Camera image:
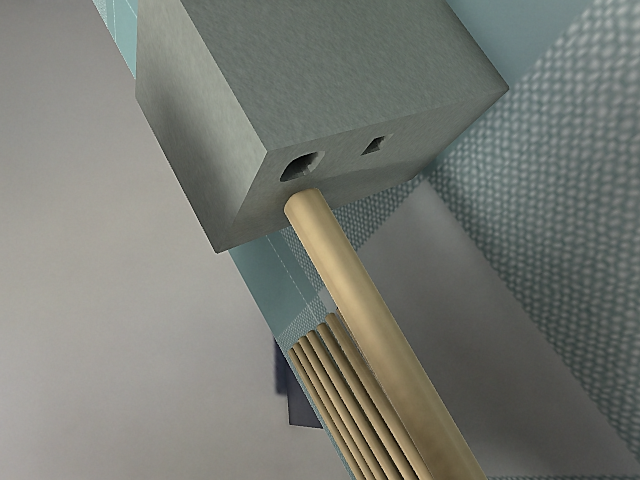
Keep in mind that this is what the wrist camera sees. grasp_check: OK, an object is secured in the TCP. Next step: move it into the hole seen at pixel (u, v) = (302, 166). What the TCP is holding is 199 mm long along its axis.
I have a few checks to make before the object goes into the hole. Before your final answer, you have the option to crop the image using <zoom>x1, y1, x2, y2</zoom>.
<zoom>110, 100, 440, 430</zoom>
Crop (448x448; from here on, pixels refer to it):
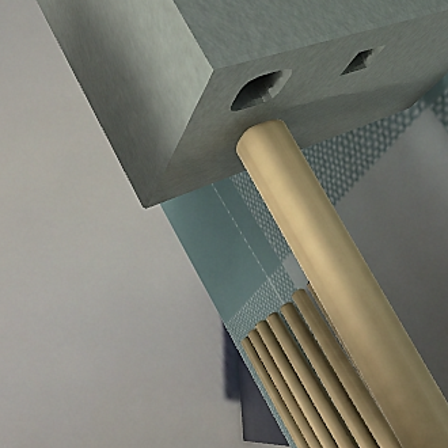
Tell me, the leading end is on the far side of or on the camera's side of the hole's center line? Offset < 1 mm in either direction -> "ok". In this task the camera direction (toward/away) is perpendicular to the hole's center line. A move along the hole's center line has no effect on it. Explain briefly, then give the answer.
Leading end at [257, 132], hole at [261, 90]
Gap along the axis ≈ 1.4 mm
Pushed straight in, it lands at [251, 122]
Its miss has a component of 23.2 px away from the camera
Scale that way ≈ 3.03 px/mm
Offset = 23.2 / 3.03 = 7.7 mm
=> Far side
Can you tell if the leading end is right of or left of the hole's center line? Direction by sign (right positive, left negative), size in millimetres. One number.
-2.7
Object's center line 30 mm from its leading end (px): [390, 364]
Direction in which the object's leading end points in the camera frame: [-0.48, -0.85, 0.20]
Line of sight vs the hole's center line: 69°
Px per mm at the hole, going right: 9.5
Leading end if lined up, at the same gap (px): [267, 101]
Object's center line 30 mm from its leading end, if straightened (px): [391, 363]
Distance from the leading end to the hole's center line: 8.1 mm
